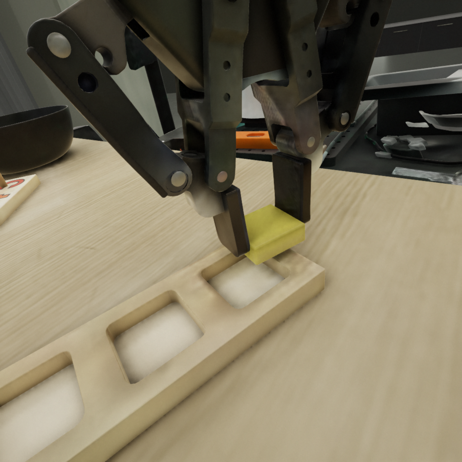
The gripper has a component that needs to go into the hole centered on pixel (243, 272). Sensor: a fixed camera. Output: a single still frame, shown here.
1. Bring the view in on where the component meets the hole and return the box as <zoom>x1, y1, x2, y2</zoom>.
<zoom>180, 170, 370, 360</zoom>
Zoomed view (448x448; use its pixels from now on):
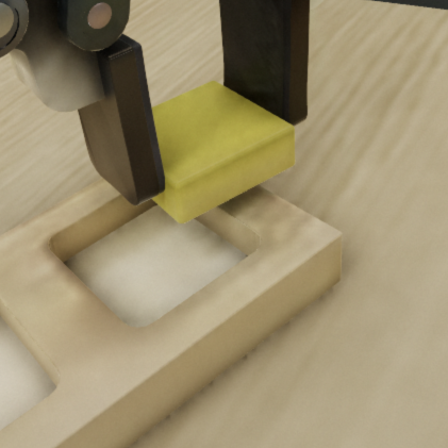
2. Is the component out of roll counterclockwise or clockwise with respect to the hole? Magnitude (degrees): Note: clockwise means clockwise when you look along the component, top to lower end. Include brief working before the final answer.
Across its lower end, its midline runs from (143, 194) to (254, 138)
Matched to the hole, that would run from (147, 197) to (250, 136)
So it's rolled about 6° clockwise
So: Clockwise, 6 deg
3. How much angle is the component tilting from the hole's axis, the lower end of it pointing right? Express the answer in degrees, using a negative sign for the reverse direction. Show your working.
Lower end at (201, 165)
10 mm back along its center line: (197, 129)
If it were straight, that would be at (197, 129)
The difference has a component of 0.1 px right
At about 4.49 px/mm, that's 0.1 / 4.49 = 0.0 mm
Its top leans asin(0.0 / 10) = 0° that way
So: 0
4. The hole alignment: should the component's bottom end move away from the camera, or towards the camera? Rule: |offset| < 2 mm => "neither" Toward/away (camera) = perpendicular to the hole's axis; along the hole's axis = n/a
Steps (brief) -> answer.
Lower end at (201, 165), hole at (150, 240)
Gap along the axis ≈ 5.8 mm
Pushed straight in, it lands at (203, 184)
Its miss has a component of 48.4 px away from the camera
Scale that way ≈ 2.86 px/mm
Offset = 48.4 / 2.86 = 16.9 mm
So: Towards
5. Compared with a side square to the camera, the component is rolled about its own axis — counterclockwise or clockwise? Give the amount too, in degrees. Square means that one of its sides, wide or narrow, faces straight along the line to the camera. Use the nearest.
Counterclockwise, 32 deg
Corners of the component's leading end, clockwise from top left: (111, 164), (217, 115), (297, 166), (180, 227)
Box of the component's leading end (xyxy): [111, 115, 297, 227]
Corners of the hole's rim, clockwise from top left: (40, 241), (161, 170), (270, 240), (135, 334)
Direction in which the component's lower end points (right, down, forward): [0.15, 0.82, 0.55]
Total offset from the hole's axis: 21.7 mm
